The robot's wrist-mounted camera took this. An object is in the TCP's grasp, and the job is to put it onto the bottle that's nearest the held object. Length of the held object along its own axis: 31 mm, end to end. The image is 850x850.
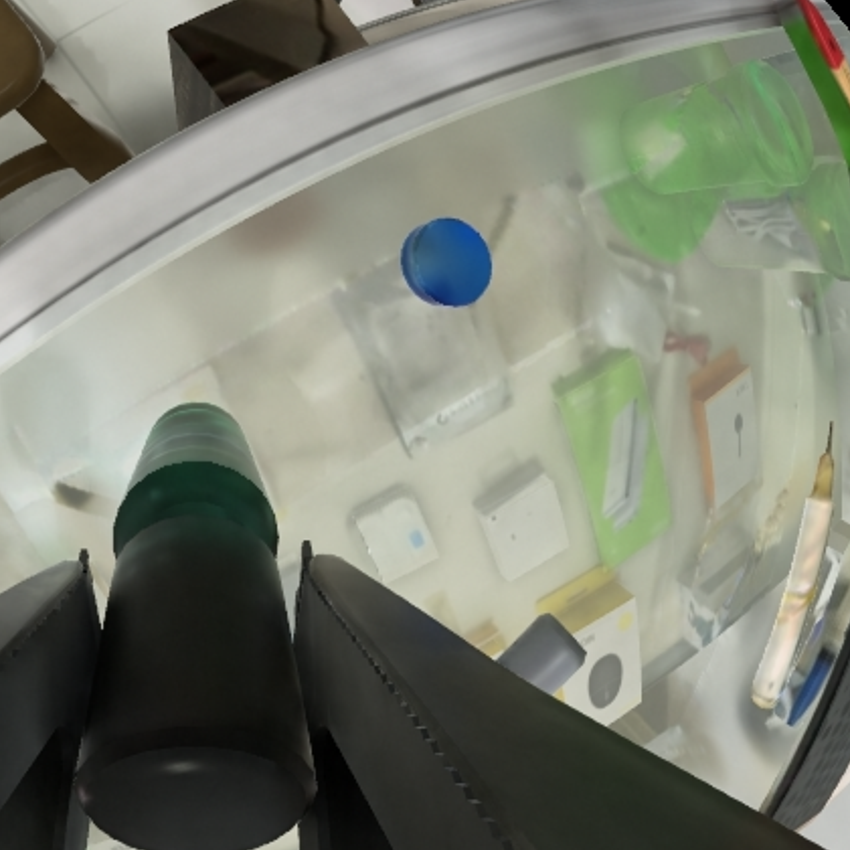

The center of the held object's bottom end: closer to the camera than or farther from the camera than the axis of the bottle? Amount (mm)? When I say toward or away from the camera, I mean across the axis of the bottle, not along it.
4.9 mm closer
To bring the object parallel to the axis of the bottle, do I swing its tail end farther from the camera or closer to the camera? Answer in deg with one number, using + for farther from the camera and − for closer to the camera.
-11
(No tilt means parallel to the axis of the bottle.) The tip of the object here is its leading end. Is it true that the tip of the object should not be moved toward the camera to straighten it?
Yes
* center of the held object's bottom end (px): (196, 587)
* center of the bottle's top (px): (195, 558)
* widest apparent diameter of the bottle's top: 127 px
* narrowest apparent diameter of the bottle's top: 116 px
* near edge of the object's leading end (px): (197, 514)
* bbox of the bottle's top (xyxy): [132, 497, 259, 614]
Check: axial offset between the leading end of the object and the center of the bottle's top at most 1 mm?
no
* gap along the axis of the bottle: 20.5 mm
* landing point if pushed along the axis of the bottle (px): (196, 529)
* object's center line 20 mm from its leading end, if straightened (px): (195, 681)
